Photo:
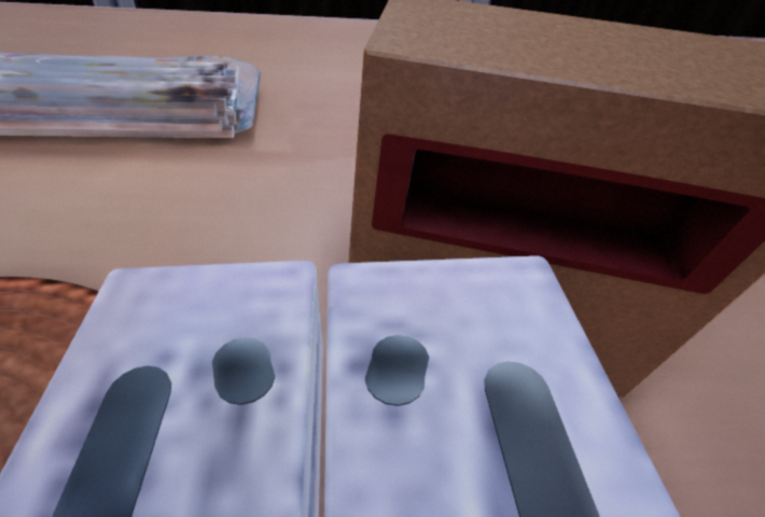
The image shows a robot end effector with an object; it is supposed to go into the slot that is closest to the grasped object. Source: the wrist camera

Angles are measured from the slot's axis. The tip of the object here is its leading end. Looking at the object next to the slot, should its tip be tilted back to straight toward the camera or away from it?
Its tip should be tilted back toward the camera.

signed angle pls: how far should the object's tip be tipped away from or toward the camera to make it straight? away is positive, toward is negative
-4°

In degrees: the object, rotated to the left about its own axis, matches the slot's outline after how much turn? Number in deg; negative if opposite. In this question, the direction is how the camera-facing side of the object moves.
-4

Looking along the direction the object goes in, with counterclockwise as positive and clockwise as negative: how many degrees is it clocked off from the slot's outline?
4°

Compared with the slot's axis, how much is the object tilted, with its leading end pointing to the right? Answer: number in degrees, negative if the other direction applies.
-15

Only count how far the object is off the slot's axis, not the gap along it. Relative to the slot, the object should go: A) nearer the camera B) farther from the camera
B

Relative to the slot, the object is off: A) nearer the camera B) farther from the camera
A
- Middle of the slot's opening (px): [555, 217]
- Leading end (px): [333, 304]
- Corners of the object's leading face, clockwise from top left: [113, 261], [545, 251], [513, 339], [155, 348]
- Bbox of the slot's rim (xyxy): [400, 147, 753, 281]
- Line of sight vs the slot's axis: 41 degrees
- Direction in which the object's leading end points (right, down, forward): [-0.03, -0.67, 0.74]
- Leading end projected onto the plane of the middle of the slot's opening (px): [377, 165]
